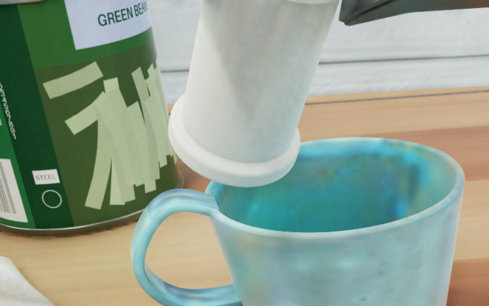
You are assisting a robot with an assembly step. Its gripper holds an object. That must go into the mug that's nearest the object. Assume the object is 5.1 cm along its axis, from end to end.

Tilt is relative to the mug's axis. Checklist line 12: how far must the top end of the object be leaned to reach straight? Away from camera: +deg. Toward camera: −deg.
26°
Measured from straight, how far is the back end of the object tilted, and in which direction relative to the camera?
26°, toward the camera
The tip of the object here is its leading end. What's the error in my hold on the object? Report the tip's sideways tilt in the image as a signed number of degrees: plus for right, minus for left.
-18°
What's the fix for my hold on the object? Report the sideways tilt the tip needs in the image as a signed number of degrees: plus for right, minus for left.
18°
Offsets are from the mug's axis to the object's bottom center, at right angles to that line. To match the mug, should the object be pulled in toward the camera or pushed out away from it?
Pulled in
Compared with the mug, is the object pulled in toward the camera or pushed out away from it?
Pushed out
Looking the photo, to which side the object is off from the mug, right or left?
Left
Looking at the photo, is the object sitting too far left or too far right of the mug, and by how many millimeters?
Too far left, 21.8 mm
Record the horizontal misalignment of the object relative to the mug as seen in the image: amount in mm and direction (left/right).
21.8 mm left
